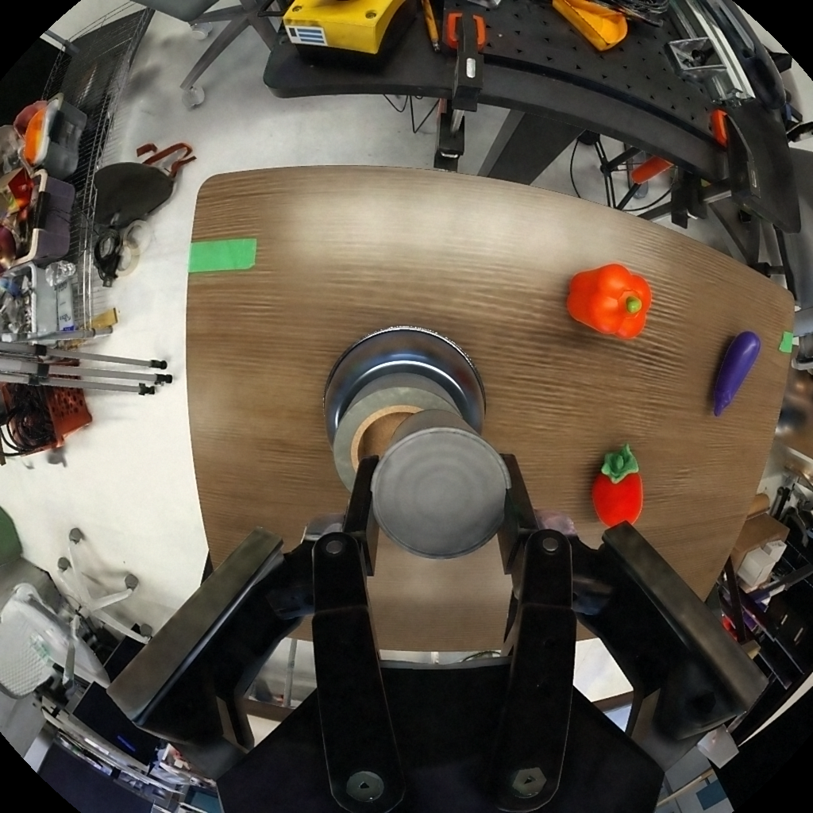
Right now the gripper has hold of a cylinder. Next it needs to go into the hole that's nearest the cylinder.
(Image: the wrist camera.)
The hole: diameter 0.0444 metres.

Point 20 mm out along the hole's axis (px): (402, 472)
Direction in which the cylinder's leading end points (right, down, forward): [0.04, -0.07, 1.00]
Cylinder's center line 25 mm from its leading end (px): (436, 466)
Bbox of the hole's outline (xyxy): [357, 412, 447, 495]
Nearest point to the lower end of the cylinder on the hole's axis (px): (402, 460)

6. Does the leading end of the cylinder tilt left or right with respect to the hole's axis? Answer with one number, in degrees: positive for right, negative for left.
1
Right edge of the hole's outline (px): (447, 451)
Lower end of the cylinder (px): (433, 454)

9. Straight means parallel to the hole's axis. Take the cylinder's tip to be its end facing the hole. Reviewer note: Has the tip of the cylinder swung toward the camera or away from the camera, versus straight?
The tip has swung 10° away from the camera.

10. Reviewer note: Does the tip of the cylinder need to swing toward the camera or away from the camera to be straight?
The tip needs to swing 10° toward the camera.
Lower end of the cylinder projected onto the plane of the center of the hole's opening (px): (432, 449)
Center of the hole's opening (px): (402, 455)
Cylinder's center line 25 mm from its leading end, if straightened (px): (438, 477)
